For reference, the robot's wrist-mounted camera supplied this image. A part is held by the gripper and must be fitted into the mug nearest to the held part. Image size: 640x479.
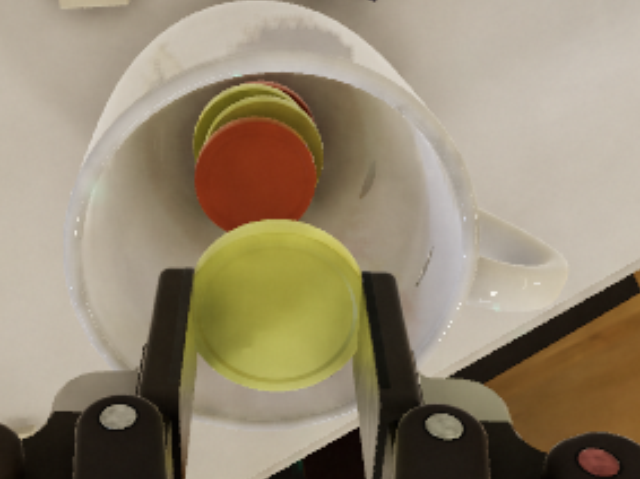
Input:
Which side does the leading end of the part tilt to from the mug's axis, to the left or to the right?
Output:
Right
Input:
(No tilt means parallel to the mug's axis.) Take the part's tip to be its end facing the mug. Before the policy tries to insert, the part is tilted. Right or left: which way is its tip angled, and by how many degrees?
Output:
Right, 4 degrees
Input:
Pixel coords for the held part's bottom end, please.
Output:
[276, 301]
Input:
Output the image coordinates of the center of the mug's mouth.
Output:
[271, 266]
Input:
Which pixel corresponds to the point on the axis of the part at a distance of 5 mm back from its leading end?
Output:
[276, 314]
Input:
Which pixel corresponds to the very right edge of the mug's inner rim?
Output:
[465, 236]
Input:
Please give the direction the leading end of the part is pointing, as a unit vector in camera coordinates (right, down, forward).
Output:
[0.05, -0.50, 0.86]
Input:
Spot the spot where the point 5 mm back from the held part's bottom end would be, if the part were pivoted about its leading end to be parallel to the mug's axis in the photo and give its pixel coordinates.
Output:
[278, 314]
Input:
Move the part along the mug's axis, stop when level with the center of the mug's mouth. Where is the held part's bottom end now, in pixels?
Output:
[271, 269]
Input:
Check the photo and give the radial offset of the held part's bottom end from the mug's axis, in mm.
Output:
0.7
